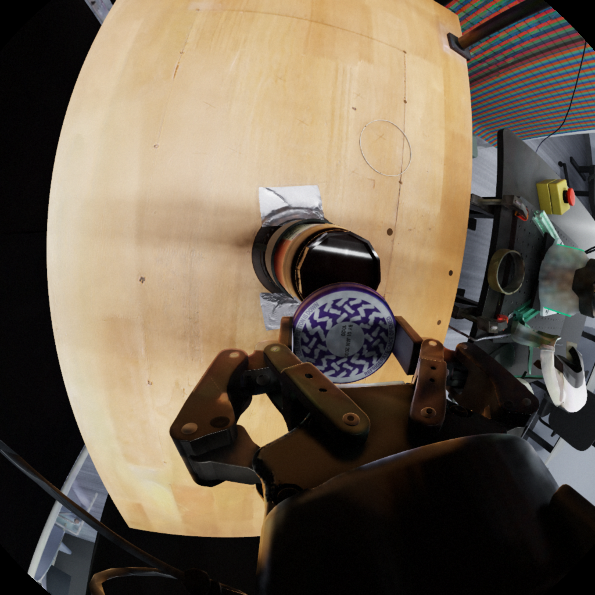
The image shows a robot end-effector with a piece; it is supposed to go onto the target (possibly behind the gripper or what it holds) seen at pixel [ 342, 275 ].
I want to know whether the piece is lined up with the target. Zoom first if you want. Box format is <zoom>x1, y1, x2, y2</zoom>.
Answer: <zoom>210, 190, 490, 470</zoom>
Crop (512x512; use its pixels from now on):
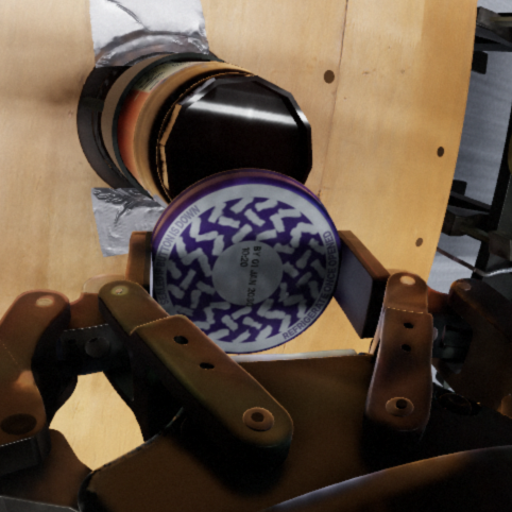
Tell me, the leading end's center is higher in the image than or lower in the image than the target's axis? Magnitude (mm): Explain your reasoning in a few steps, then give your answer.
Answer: Leading end at (244, 262), target at (243, 156)
Gap along the axis ≈ 20.5 mm
Pushed straight on, it lands at (223, 242)
Its miss has a component of 85.3 px down in the image
Scale that way ≈ 2.58 px/mm
Offset = 85.3 / 2.58 = 33.1 mm
Answer: 33.1 mm lower
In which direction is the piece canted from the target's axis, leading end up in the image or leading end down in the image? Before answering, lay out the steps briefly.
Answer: Leading end at (244, 262)
10 mm back along its center line: (248, 275)
If it were straight, that would be at (255, 273)
The difference has a component of 1.6 px down in the image
At about 2.8 px/mm, that's 1.6 / 2.8 = 0.6 mm
Its tail end leans asin(0.6 / 10) = 3° that way, so its leading end points up in the image
Answer: Up
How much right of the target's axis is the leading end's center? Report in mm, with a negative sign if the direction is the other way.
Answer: -6.4
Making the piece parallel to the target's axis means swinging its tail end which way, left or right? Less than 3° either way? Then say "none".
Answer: Right
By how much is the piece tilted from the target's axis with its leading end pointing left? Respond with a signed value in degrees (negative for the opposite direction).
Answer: -13
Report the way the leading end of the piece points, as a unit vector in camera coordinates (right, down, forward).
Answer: [0.01, -0.31, 0.95]
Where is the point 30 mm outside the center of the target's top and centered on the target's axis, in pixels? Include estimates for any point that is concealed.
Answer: (279, 173)
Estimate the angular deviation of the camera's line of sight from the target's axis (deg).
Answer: 25
